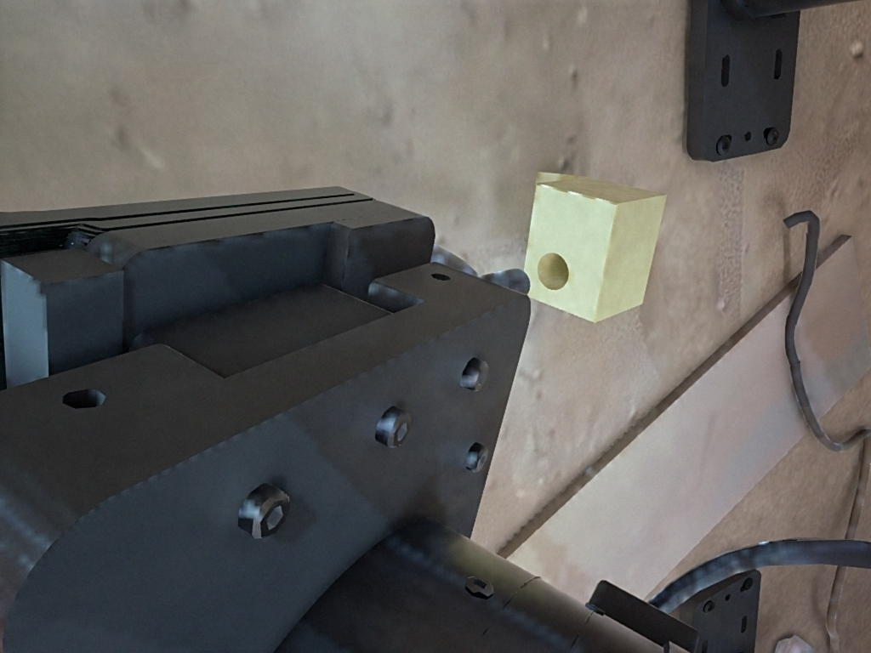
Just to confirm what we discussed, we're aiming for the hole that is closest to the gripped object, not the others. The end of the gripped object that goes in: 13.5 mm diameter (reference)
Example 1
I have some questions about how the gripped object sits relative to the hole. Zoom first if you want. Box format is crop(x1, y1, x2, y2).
crop(490, 210, 600, 320)
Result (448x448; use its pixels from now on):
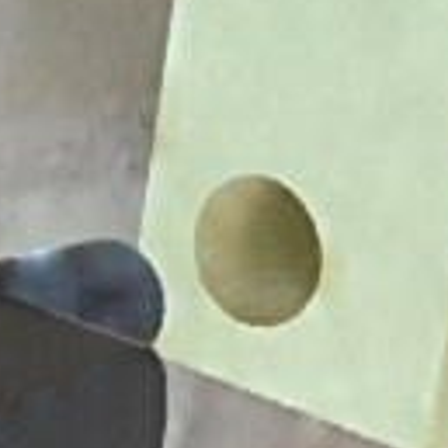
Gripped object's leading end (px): (112, 300)
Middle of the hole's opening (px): (256, 251)
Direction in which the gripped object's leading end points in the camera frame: [0.59, -0.22, 0.78]
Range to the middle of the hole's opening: 26.4 cm
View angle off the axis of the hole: 37.0°
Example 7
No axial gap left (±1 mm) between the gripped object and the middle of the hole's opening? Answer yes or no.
No
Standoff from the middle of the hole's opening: 22.4 mm
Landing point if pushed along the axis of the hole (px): (256, 259)
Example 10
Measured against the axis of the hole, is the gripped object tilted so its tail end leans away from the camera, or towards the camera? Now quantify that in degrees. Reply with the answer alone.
Towards, 9.3°
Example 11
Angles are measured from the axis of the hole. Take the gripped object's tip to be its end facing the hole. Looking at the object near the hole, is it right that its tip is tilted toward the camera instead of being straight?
No
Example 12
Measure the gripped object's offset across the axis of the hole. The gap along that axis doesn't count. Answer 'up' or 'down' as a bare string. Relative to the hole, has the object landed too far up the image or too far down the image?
down
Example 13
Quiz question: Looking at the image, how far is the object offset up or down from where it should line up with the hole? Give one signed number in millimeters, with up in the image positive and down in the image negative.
-0.7 mm
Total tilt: 9.3°
